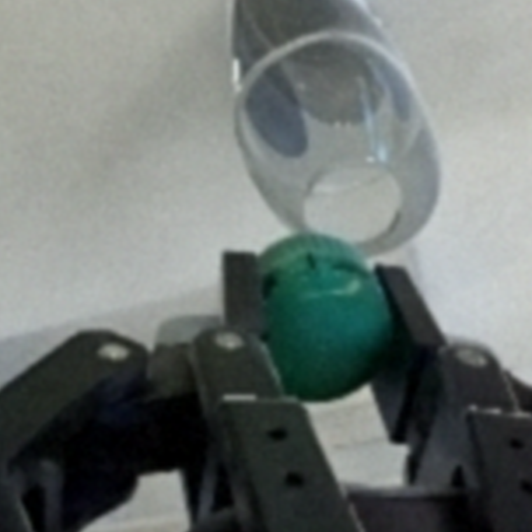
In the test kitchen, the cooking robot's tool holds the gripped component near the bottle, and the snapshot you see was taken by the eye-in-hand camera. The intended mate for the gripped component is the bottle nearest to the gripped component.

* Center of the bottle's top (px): (351, 201)
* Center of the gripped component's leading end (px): (307, 297)
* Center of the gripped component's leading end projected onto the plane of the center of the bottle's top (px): (301, 227)

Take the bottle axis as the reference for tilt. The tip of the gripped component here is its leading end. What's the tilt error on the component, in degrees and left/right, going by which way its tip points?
7° left

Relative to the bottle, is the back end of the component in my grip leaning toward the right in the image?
Yes

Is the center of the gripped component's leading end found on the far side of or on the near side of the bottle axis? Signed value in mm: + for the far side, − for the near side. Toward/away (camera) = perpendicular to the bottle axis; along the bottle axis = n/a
5

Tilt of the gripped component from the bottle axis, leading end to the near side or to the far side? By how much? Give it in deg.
11 degrees to the far side

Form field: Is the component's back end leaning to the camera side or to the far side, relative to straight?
The back end leans 11° to the camera side.
